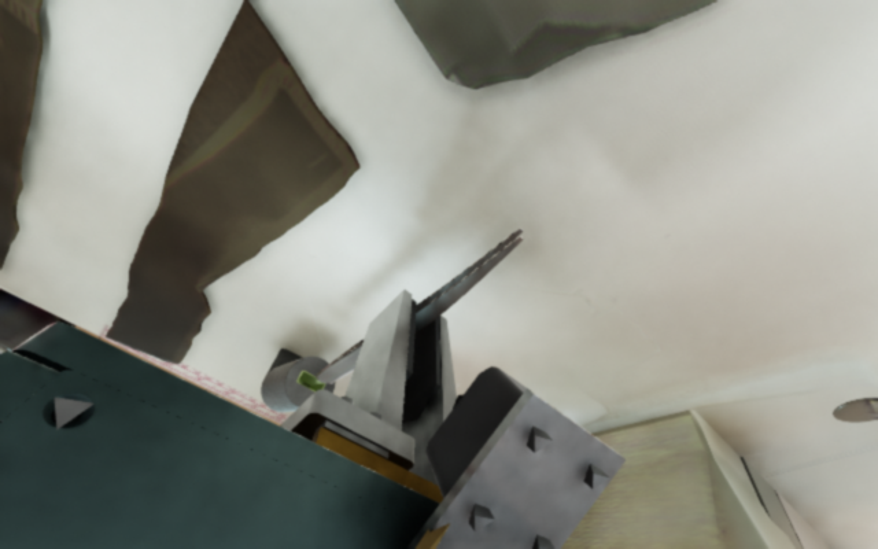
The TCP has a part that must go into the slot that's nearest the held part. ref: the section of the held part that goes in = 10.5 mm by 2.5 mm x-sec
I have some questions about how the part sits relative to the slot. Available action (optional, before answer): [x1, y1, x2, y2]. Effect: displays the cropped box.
[240, 300, 380, 440]
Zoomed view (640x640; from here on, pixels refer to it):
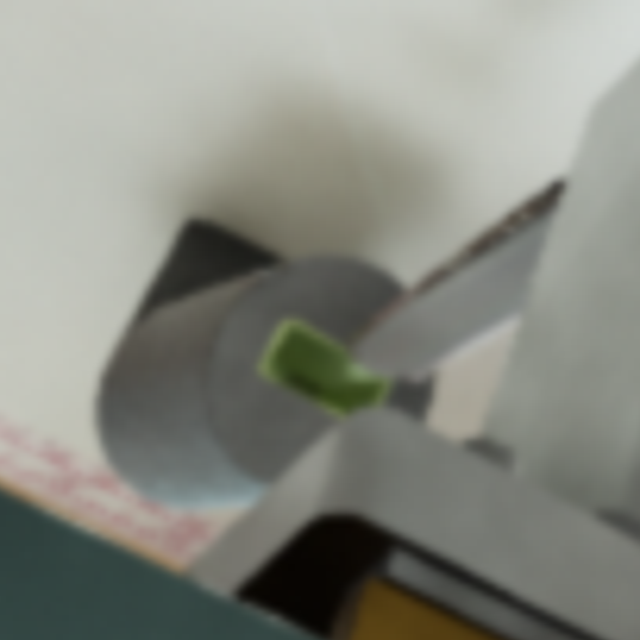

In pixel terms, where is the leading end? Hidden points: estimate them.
(366, 369)

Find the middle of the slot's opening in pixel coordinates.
(327, 373)

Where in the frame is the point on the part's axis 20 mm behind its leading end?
(446, 314)

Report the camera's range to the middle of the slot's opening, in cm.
23.4 cm

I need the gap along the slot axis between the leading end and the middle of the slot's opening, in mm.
12.7

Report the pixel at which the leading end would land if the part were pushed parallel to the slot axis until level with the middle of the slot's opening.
(326, 378)

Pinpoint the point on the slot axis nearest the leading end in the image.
(367, 364)

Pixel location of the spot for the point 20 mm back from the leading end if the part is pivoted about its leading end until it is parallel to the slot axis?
(438, 354)

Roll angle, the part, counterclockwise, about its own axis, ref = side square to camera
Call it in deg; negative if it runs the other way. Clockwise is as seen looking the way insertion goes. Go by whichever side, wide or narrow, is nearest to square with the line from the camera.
30

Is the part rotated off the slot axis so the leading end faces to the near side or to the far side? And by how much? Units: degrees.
5° to the near side

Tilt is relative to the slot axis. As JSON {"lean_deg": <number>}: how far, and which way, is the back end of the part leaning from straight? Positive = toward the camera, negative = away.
{"lean_deg": -5}

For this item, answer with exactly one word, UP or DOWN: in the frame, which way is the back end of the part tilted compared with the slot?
UP

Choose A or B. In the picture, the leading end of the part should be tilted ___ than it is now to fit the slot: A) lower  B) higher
B
